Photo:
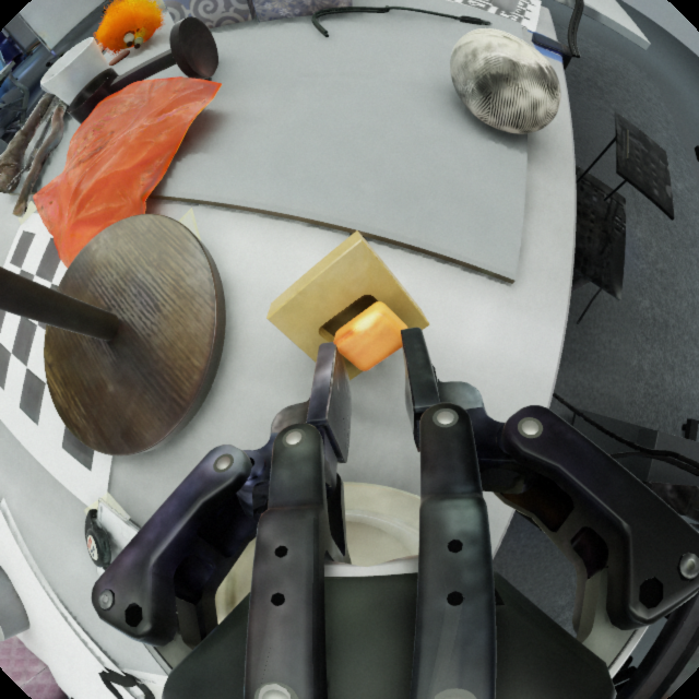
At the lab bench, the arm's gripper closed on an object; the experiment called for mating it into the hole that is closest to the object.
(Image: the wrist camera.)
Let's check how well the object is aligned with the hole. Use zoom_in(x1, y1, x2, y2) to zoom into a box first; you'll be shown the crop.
zoom_in(230, 210, 420, 400)
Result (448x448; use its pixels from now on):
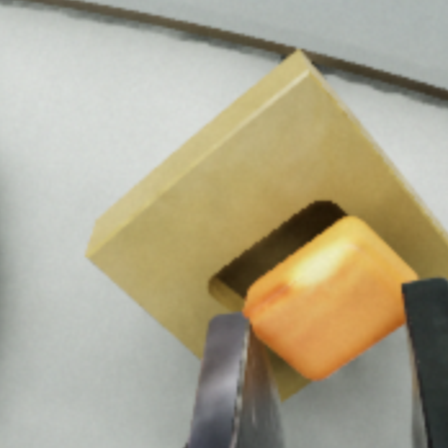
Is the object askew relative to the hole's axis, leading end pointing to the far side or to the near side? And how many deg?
Far side, 9 degrees
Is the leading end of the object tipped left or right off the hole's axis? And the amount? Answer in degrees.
Right, 3 degrees
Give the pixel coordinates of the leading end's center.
(331, 281)
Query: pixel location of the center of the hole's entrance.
(303, 277)
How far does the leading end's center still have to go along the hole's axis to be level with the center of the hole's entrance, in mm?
3 mm
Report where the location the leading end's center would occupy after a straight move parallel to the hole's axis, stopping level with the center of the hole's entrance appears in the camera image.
(328, 271)
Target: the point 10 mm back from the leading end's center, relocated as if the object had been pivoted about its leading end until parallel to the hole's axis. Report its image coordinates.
(340, 316)
